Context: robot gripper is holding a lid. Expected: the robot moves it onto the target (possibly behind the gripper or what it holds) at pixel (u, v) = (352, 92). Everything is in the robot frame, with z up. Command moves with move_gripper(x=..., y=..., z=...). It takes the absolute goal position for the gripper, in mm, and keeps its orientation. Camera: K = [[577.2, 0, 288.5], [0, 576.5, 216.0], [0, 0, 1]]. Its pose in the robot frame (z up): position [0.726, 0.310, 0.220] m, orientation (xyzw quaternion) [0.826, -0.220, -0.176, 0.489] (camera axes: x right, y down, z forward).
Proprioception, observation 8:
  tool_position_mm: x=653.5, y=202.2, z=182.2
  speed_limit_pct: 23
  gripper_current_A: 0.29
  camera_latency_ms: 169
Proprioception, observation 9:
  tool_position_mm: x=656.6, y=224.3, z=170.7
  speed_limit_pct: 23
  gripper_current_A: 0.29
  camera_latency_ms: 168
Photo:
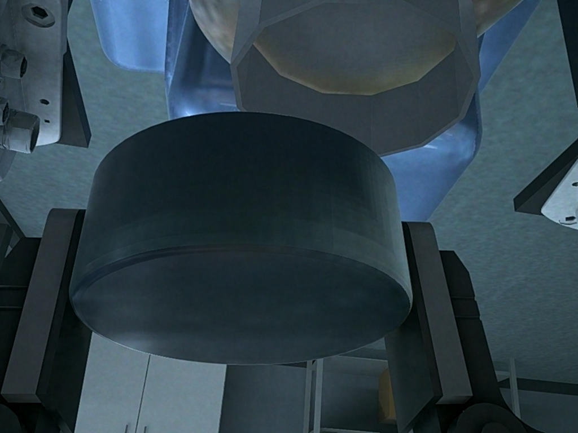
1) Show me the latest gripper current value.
0.29 A

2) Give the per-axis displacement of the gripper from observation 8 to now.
x=3.1, y=22.1, z=-11.5

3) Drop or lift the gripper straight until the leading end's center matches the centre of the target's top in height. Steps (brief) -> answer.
Now at x=656.6, y=224.3, z=170.7
Move by x=0.0, y=0.0, z=-29.9
x: 656.6 + 0.0 = 656.6
y: 224.3 + 0.0 = 224.3
z: 170.7 - 29.9 = 140.8
Answer: move_gripper(x=656.6, y=224.3, z=140.8)
